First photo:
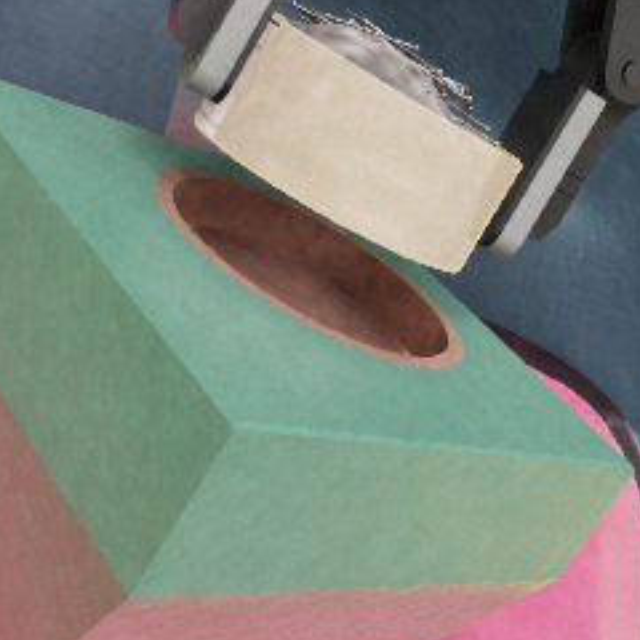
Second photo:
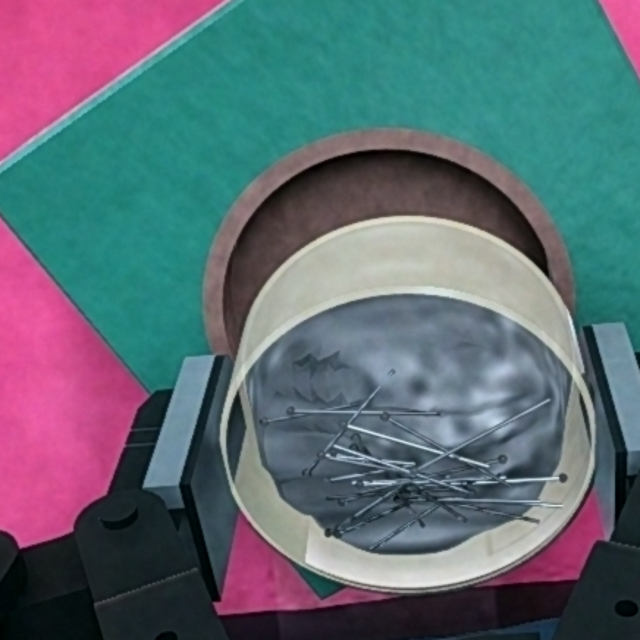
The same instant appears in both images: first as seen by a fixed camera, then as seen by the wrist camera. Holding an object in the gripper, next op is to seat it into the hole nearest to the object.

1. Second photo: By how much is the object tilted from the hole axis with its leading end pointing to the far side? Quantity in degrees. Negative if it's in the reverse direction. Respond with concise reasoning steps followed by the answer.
Leading end at (409, 370)
30 mm back along its center line: (409, 475)
If it were straight, that would be at (408, 457)
The difference has a component of 19.2 px to the far side
At about 5.77 px/mm, that's 19.2 / 5.77 = 3.3 mm
Its tail end leans asin(3.3 / 30) = 6° that way, so its leading end points to the near side
=> -6

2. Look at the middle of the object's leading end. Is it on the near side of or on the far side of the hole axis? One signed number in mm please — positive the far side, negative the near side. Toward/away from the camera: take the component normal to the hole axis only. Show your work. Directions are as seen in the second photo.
The second photo: leading end at (409, 370), hole at (389, 315)
The first photo: leading end at (330, 195), hole at (316, 264)
Let g be the gap along the axis, d the offset away from the second photo's camera, and s the offset to the right in the second photo
s ≈ 3.7 mm
In the second photo it looks 9.4 mm out along the axis: 0.38 g + 0.92 d - 0.02 s = 9.4
In the first photo it looks 12.8 mm out along the axis: 0.96 g + 0.28 d - 0.06 s = 12.8
Solving: g = 12.0 mm, d = 5.3 mm
=> 5.3
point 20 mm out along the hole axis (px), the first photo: (369, 179)
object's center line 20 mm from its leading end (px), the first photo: (381, 107)
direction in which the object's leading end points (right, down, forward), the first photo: [-0.52, 0.85, 0.09]
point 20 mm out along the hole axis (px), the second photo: (387, 361)
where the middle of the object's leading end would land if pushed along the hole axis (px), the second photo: (409, 342)
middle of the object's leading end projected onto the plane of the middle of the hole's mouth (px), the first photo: (298, 246)
